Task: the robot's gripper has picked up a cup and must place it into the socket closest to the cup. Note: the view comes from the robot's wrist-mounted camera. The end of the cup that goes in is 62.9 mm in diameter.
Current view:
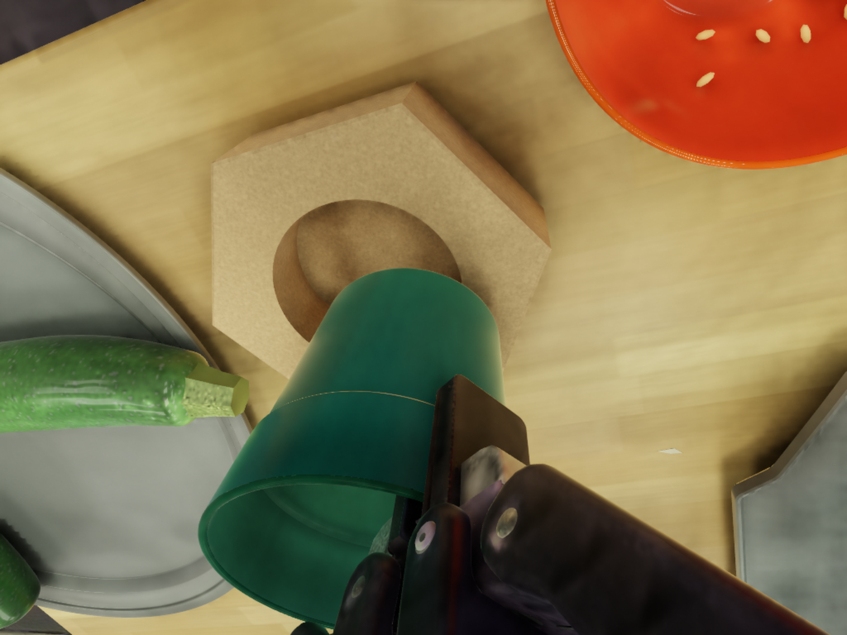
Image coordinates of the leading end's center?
[412, 334]

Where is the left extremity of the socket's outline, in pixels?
[272, 262]

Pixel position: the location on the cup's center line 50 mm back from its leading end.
[388, 456]

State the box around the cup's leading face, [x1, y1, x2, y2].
[330, 265, 496, 390]

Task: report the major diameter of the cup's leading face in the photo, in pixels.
167 px

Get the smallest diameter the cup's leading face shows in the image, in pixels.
123 px

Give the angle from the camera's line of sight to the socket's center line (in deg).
33 degrees

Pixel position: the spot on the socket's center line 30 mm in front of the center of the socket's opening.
[345, 343]

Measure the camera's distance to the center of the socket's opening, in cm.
18.3 cm

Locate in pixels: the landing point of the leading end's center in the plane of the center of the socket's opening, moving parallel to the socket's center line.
[414, 325]

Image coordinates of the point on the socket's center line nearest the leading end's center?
[363, 299]

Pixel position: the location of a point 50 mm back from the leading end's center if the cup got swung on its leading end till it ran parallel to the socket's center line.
[387, 441]

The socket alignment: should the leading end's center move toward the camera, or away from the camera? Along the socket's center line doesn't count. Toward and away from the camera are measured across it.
Toward

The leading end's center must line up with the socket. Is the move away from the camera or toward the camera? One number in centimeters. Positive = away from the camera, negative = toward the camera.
-0.75

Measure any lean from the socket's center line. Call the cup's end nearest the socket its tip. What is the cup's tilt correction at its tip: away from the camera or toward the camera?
The tip needs 7° away from the camera.

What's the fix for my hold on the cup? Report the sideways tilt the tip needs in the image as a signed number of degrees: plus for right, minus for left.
2°

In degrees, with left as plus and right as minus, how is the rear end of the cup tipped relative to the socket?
-2°

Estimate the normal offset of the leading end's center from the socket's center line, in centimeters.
2.08 cm
